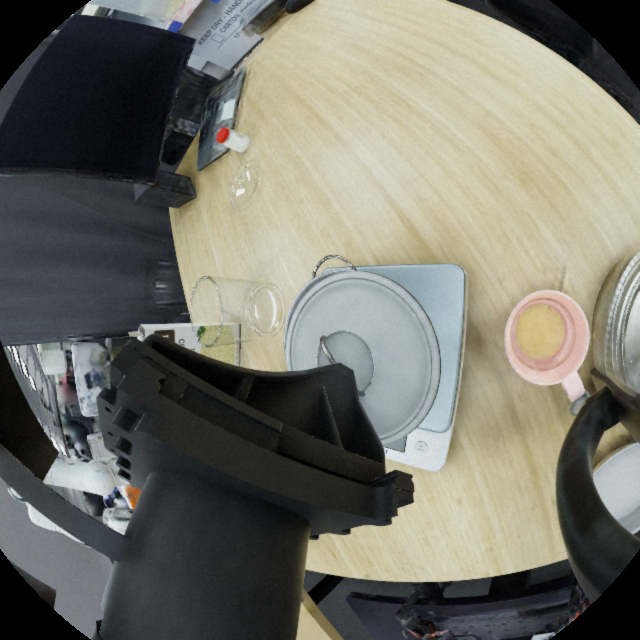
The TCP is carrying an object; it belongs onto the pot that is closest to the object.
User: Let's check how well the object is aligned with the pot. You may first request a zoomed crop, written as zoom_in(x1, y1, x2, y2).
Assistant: zoom_in(240, 200, 540, 500)
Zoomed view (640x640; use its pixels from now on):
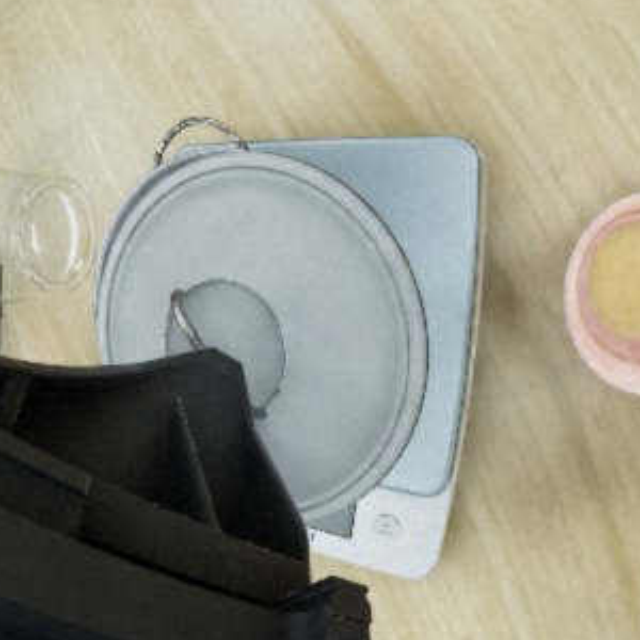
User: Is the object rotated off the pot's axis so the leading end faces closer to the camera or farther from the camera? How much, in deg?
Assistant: Closer, 1°
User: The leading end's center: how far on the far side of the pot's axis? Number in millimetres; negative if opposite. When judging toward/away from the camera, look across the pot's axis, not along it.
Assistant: -20.2
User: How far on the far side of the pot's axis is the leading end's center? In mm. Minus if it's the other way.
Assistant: -20.2
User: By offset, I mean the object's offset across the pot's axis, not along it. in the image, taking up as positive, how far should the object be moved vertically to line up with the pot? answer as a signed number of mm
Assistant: +12.8 mm
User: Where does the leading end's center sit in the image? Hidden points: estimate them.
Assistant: (240, 345)
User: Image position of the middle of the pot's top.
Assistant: (209, 315)
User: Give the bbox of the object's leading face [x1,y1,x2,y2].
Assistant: [105, 152, 428, 522]
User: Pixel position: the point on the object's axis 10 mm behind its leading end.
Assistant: (223, 351)
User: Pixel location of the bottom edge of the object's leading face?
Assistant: (285, 523)
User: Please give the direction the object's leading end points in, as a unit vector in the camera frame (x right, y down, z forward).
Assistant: [0.63, -0.04, 0.78]
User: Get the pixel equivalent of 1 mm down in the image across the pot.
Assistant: 2.8
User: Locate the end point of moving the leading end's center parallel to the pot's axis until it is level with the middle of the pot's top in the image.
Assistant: (265, 337)
